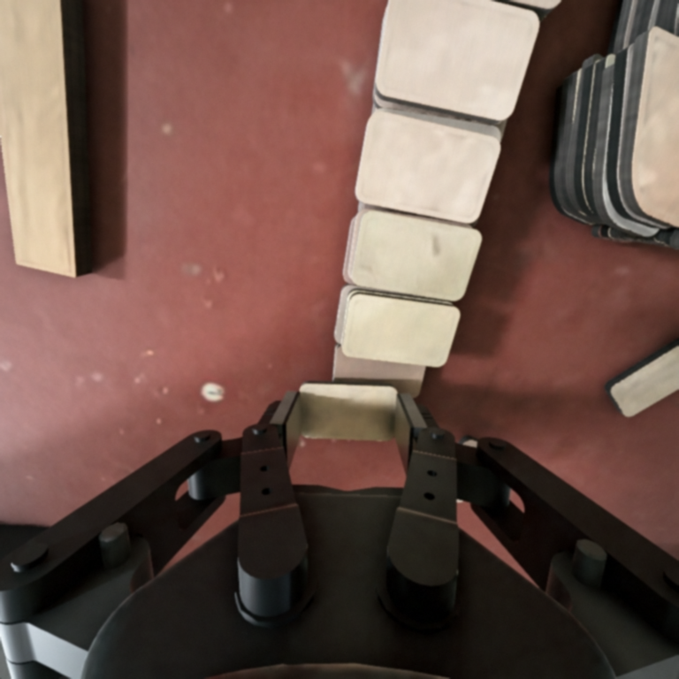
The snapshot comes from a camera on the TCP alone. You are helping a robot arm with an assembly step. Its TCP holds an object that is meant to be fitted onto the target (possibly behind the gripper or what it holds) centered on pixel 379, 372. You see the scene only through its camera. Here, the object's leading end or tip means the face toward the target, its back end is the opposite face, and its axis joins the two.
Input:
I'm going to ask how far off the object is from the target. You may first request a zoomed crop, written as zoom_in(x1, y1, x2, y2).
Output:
zoom_in(180, 210, 470, 500)
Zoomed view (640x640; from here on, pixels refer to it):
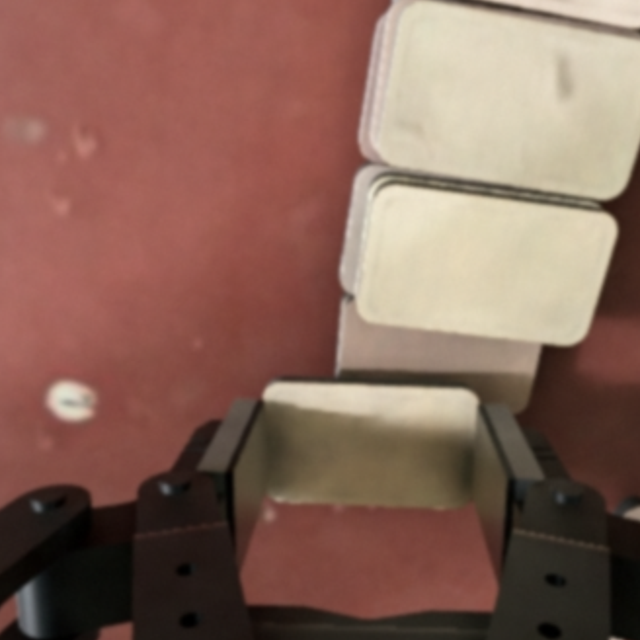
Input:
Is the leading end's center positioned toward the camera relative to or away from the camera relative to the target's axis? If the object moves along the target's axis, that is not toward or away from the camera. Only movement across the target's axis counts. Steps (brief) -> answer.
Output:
Leading end at (369, 437), target at (440, 358)
Gap along the axis ≈ 12.4 mm
Pushed straight on, it lands at (366, 408)
Its miss has a component of 34.8 px away from the camera
Scale that way ≈ 3.57 px/mm
Offset = 34.8 / 3.57 = 9.7 mm
So: away
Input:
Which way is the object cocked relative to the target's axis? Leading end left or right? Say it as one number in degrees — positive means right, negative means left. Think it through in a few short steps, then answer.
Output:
Leading end at (369, 437)
10 mm back along its center line: (369, 457)
If it were straight, that would be at (372, 465)
The difference has a component of 1.1 px left
At about 4.63 px/mm, that's 1.1 / 4.63 = 0.2 mm
Its back end leans asin(0.2 / 10) = 1° that way, so its leading end points right
So: 1
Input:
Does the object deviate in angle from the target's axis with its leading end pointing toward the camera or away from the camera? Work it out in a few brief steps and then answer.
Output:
If it were straight, the object would be seen about 35° from end-on
It's seen about 24° from end-on
Its back end leans 35 - 24 = 11° toward the camera, so its leading end points away from the camera
So: away
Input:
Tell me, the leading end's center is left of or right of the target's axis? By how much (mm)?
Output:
left, 19.9 mm
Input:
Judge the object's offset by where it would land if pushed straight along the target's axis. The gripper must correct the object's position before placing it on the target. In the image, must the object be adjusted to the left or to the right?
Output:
To the right
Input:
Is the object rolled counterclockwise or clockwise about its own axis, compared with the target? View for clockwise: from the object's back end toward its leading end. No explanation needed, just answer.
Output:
counterclockwise
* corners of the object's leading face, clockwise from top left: (266, 374), (477, 382), (470, 499), (266, 491)
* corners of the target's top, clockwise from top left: (346, 294), (550, 312), (525, 417), (334, 402)
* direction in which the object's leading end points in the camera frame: [0.03, -0.19, 0.98]
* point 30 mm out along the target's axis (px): (463, 430)
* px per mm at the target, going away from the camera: 3.7
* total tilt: 11°
